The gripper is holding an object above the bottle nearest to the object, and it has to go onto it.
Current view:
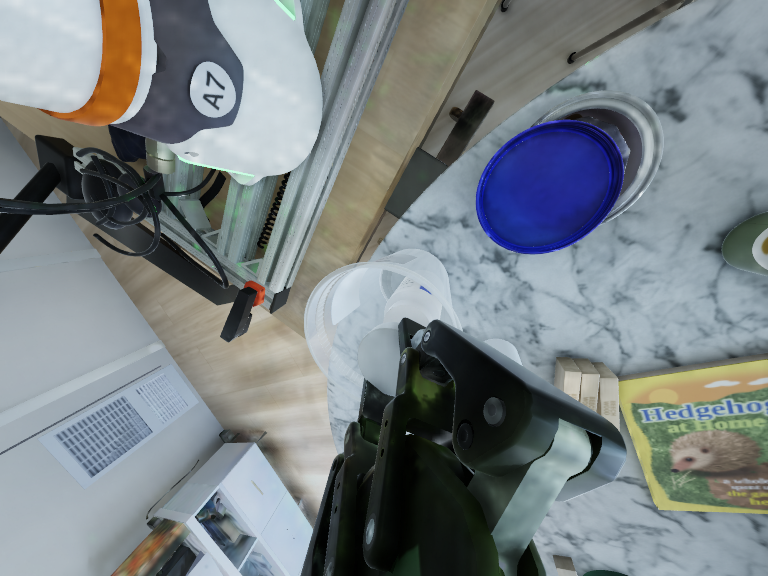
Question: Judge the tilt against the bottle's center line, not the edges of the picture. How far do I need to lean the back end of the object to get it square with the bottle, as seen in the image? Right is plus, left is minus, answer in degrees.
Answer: 6.5°
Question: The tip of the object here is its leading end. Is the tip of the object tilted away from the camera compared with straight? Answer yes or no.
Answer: yes
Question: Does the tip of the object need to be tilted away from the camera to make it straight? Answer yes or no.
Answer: no
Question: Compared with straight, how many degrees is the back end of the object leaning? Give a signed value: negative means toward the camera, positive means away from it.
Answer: -7.7°
